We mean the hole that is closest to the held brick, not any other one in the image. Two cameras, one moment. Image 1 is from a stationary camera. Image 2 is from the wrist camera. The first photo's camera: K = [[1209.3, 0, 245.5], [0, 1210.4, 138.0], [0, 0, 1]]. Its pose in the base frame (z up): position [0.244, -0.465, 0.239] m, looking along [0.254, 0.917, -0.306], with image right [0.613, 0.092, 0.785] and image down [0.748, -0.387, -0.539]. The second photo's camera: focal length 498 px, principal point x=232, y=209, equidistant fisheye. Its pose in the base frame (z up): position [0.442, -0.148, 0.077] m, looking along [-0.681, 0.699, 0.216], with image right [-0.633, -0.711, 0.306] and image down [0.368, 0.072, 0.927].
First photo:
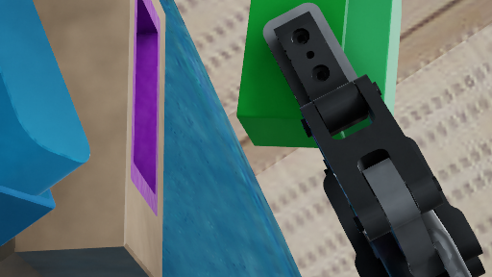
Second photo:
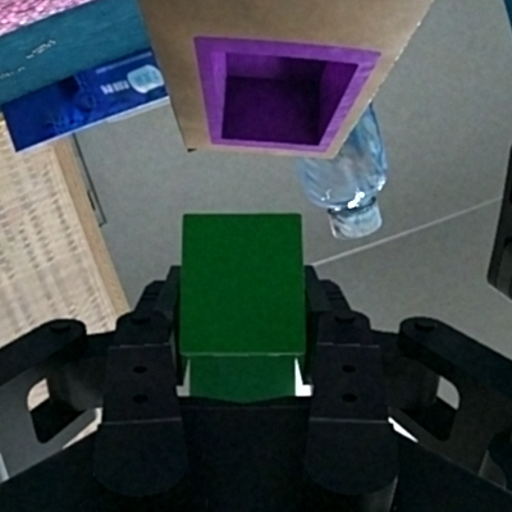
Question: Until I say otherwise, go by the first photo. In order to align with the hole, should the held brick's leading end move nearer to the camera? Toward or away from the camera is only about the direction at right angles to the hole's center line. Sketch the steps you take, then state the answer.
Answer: The first photo: leading end at x=254, y=54, hole at x=146, y=93
The second photo: leading end at x=241, y=242, hole at x=276, y=108
Let g be the gap along the axis, d the offset away from the first photo's camera, and s the offset downward in the first photo
s ≈ -11.6 mm
In the first photo it looks 41.1 mm out along the axis: 0.98 g + 0.2 d = 41.1
In the second photo it looks -8.4 mm across the axis (right is positive): -0.93 d - 0.37 s = -8.4
Solving: g = 39.2 mm, d = 13.6 mm
Answer: Yes
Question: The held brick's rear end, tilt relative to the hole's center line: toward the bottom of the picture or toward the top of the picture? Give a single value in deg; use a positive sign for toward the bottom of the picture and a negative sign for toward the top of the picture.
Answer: 5
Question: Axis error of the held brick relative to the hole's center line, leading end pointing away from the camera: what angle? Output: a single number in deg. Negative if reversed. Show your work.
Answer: If it were straight, the held brick would be seen about 84° from end-on
It's seen about 76° from end-on
Its rear end leans 84 - 76 = 8° nearer to the camera, so its leading end points further from the camera
Answer: 8
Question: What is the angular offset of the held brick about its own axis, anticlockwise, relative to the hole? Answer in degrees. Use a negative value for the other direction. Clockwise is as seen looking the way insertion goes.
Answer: 1
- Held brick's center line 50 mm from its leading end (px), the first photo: x=389, y=56
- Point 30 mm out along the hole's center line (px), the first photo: x=227, y=87
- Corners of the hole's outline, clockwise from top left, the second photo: x=211, y=51, x=359, y=63, x=318, y=146, x=220, y=139
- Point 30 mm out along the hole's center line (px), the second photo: x=270, y=205
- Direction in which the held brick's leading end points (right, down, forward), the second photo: [0.00, -0.95, 0.30]
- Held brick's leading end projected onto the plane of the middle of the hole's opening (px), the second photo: x=250, y=124
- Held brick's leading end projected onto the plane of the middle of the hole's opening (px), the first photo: x=151, y=61
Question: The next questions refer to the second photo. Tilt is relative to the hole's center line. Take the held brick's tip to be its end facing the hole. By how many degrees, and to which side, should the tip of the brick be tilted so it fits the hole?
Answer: 5° to the right
